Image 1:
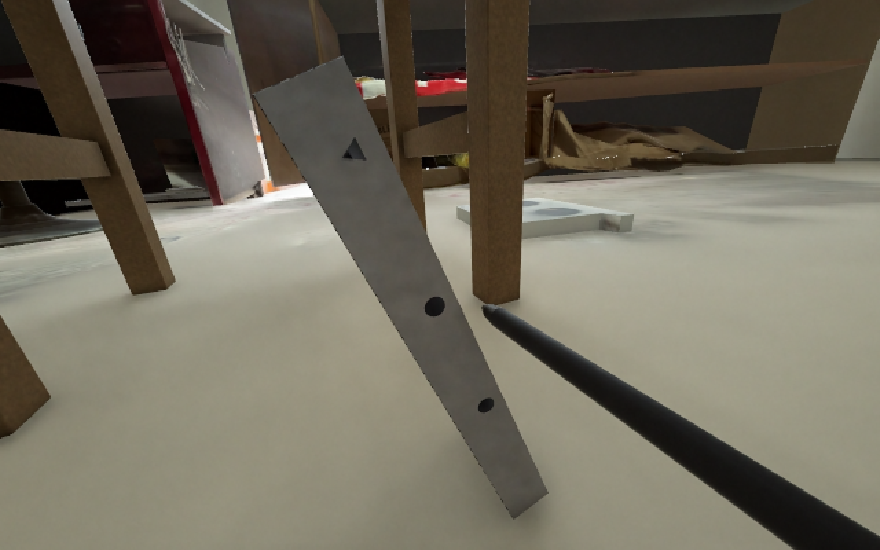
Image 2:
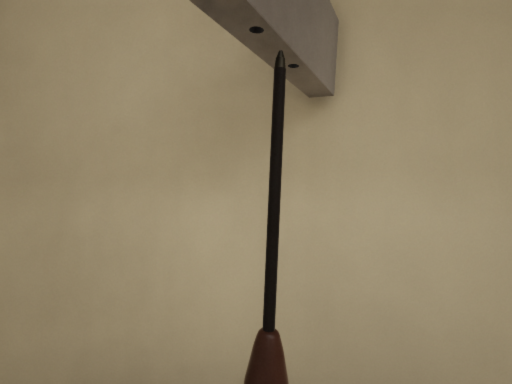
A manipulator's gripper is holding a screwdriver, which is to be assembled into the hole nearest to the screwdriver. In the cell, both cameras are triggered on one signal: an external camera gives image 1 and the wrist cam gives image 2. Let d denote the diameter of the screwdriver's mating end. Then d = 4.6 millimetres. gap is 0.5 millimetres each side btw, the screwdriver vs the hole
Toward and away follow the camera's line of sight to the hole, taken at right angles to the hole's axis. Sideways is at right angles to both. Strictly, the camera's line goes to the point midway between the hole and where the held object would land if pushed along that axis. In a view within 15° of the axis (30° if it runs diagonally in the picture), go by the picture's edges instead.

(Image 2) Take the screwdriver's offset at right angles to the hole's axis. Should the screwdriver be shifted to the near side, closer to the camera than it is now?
No
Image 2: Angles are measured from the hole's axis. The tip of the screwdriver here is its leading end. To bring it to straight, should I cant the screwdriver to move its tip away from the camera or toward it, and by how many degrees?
Tip toward the camera, 5°
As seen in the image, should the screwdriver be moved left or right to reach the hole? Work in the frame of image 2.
Left
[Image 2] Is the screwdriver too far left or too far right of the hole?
right
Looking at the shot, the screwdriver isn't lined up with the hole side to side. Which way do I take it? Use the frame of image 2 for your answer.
Left
